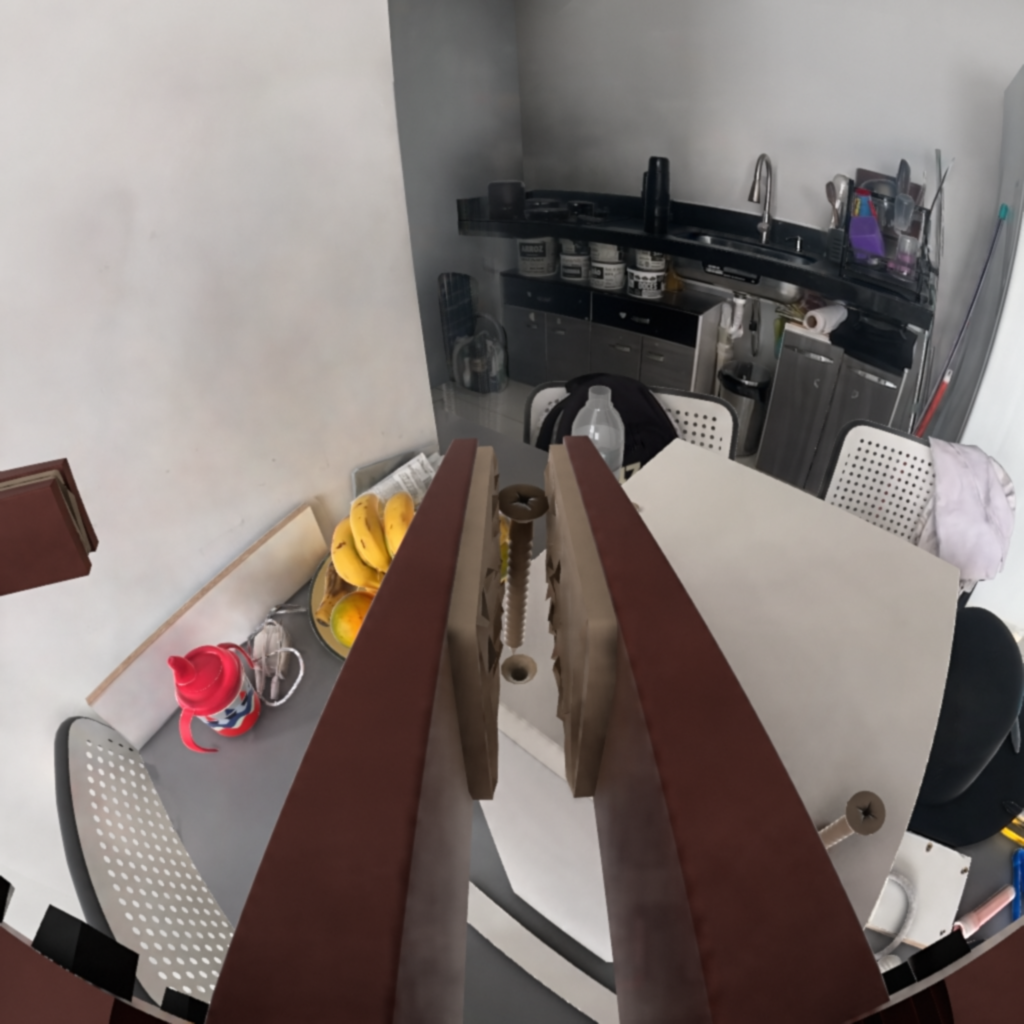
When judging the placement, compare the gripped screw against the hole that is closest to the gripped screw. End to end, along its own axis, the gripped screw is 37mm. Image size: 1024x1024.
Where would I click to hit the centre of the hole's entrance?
(519, 668)
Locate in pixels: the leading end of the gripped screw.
(513, 654)
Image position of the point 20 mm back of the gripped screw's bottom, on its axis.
(517, 583)
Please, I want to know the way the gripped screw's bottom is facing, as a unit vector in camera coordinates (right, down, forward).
[-0.04, 0.77, 0.64]
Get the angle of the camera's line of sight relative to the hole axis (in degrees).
33
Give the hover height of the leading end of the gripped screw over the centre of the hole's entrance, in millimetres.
13.0
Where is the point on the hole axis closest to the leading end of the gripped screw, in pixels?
(516, 632)
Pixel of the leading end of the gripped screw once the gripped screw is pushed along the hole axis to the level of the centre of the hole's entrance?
(516, 689)
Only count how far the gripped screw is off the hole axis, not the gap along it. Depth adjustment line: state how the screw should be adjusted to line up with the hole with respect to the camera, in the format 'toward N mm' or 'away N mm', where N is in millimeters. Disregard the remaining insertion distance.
away 5.1 mm
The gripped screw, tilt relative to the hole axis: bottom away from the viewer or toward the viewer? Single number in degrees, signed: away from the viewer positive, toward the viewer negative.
+1
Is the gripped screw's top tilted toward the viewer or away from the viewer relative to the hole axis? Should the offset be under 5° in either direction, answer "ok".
ok
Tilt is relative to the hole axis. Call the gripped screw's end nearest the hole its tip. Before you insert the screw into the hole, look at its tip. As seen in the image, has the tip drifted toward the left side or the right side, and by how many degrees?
The left side, 5 degrees
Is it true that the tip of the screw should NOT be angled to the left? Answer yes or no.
yes
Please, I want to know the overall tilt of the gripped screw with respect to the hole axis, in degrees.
5
